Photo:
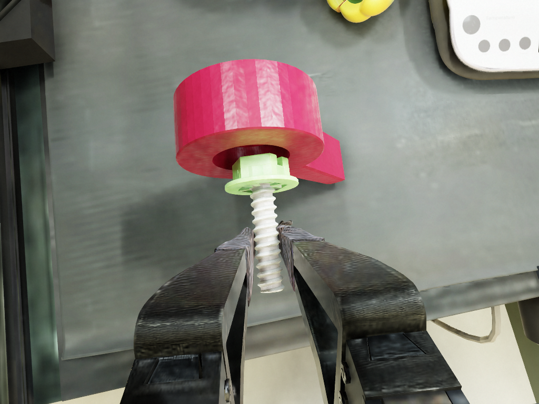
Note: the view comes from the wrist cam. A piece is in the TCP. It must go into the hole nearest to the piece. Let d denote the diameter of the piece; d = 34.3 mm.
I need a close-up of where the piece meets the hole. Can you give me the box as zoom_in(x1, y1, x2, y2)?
zoom_in(150, 80, 400, 330)
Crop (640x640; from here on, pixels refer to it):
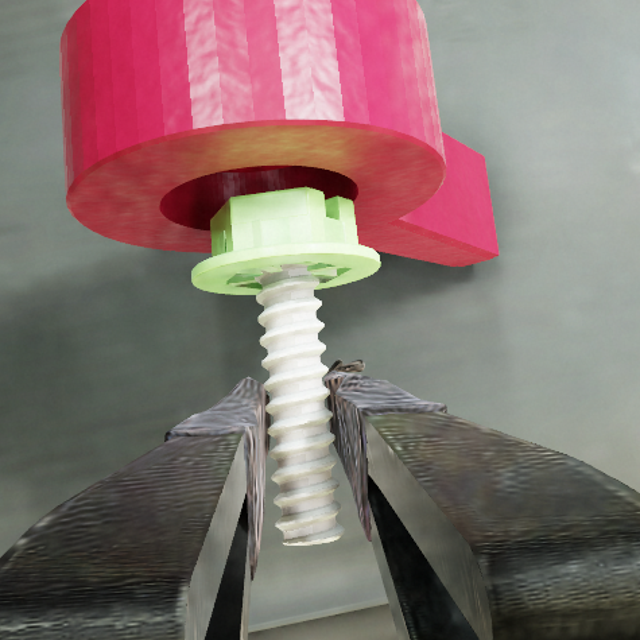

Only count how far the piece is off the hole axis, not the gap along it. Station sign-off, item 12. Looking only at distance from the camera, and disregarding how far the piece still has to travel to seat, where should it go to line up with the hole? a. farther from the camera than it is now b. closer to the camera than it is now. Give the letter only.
a

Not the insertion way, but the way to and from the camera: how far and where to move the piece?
3.2 mm farther from the camera

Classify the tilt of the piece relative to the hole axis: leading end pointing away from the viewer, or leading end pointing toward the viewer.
toward

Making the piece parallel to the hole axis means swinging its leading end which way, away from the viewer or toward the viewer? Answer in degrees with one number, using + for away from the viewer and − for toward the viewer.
2

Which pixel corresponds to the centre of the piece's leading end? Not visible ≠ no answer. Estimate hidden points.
[280, 209]

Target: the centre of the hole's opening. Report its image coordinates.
[259, 202]

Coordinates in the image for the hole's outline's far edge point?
[263, 231]

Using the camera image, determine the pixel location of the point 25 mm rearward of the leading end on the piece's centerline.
[292, 342]

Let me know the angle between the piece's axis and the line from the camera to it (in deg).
74°

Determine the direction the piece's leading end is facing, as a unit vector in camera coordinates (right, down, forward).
[-0.09, -0.98, 0.15]

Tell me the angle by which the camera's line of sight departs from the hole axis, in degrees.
71°

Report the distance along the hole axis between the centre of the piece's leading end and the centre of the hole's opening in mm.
2.7 mm

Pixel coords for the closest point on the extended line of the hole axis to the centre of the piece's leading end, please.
[261, 216]

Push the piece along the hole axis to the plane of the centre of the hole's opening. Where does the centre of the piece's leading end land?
[279, 195]
